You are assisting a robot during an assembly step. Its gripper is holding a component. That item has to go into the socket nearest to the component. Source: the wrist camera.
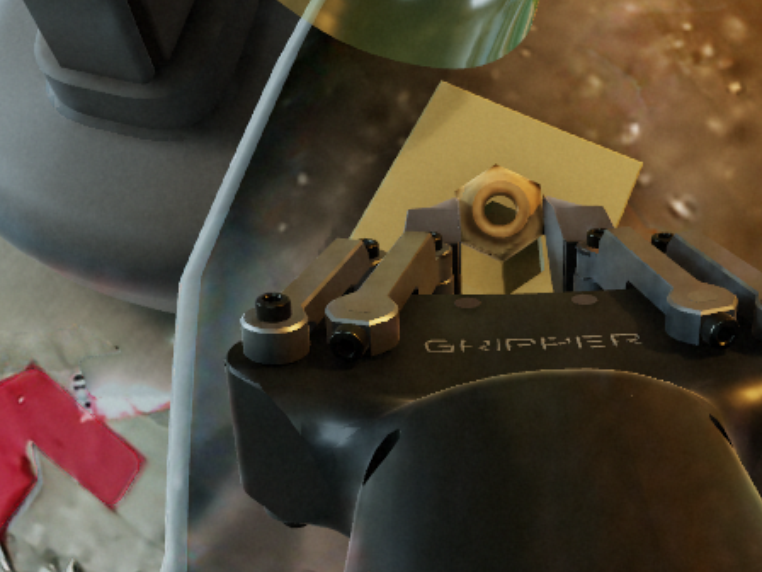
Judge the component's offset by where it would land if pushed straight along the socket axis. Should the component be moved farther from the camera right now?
No

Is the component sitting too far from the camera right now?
Yes

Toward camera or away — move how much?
2 mm toward the camera.

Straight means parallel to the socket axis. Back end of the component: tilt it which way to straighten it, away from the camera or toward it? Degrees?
Away from the camera, 14°

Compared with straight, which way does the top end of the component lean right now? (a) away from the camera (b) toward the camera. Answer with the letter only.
b

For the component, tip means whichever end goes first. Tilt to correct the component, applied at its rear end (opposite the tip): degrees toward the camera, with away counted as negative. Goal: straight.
-14°
